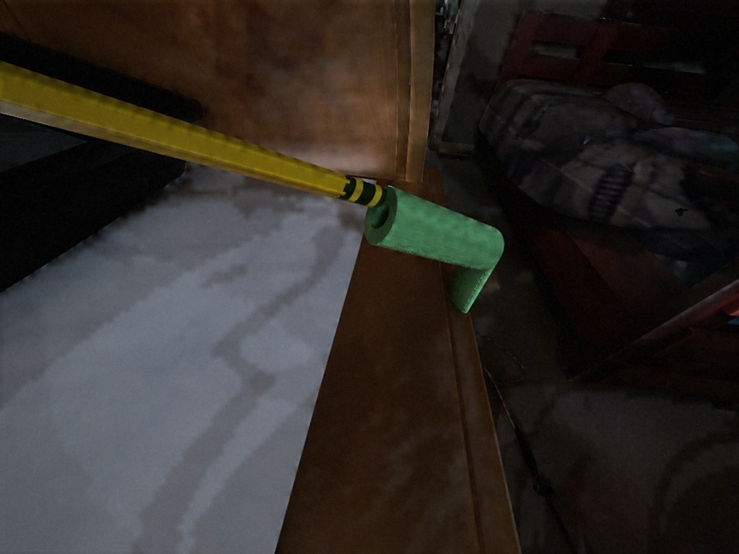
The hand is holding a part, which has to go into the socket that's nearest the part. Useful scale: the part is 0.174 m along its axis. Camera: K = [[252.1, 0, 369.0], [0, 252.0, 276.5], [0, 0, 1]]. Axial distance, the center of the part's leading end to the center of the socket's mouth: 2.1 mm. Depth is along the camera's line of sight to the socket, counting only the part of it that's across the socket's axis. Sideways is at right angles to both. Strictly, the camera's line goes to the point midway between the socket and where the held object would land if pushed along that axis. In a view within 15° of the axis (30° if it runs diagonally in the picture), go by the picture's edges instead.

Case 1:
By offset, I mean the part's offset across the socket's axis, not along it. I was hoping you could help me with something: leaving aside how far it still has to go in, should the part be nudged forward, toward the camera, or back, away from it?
back
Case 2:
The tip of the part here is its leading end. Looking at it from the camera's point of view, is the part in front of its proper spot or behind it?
front
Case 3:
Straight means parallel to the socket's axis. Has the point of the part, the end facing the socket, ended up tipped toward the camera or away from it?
Away from it
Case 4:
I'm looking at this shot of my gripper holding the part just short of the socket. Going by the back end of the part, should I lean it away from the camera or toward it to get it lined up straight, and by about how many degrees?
Away from the camera, 7°
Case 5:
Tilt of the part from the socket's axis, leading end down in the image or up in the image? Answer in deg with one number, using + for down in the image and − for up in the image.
-3
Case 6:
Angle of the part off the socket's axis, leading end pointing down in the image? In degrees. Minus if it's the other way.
-3
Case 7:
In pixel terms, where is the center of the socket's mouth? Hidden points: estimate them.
[379, 215]
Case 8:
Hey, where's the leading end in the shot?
[381, 198]
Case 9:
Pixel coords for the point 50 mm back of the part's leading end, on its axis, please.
[170, 136]
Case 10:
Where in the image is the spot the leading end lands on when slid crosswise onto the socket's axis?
[373, 213]
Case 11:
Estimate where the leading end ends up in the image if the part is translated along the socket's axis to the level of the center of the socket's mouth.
[387, 200]
